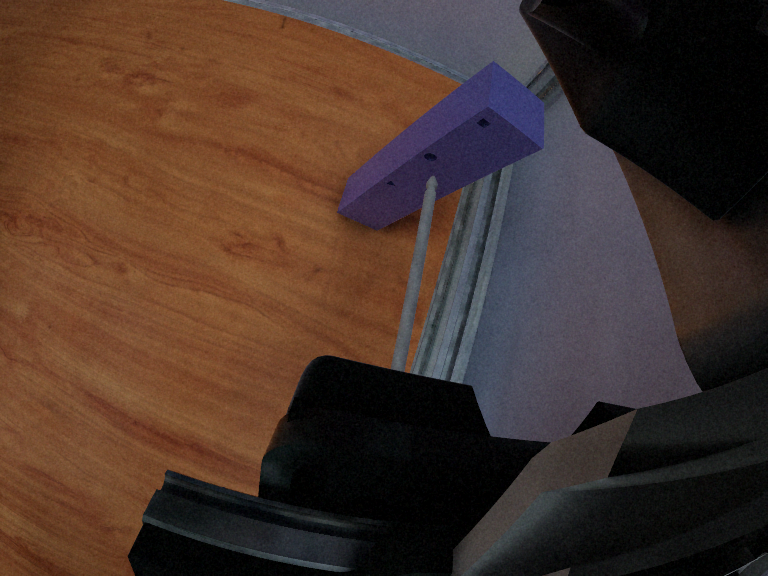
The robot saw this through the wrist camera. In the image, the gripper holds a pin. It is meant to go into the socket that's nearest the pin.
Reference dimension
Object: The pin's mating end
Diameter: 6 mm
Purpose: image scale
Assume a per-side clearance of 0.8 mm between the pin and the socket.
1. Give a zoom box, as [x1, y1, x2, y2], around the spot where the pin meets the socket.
[350, 110, 480, 240]
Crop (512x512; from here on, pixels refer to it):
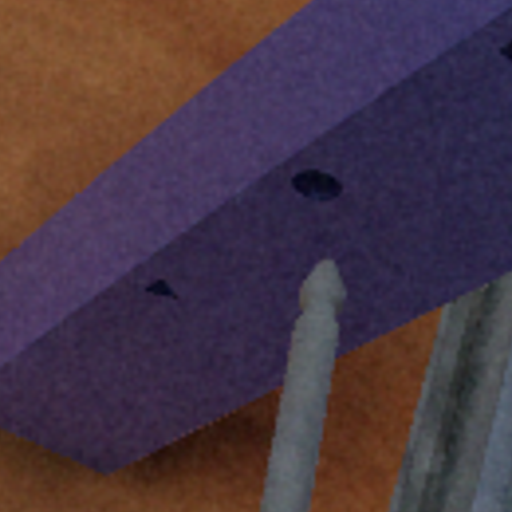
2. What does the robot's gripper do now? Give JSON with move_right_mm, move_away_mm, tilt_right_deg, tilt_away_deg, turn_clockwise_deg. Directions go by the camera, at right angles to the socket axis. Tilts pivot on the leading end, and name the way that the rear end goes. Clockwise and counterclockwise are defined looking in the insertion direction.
{"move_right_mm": -3.9, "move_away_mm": 9.0, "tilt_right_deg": -2, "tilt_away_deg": 9, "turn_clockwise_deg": 0}
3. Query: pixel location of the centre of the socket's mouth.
[316, 185]
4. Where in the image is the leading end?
[328, 263]
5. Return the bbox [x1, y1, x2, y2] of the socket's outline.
[292, 170, 341, 200]
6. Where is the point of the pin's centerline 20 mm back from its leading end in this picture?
[308, 375]
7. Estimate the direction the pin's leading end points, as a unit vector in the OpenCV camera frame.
[0.20, -0.89, 0.41]
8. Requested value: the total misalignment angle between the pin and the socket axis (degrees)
9
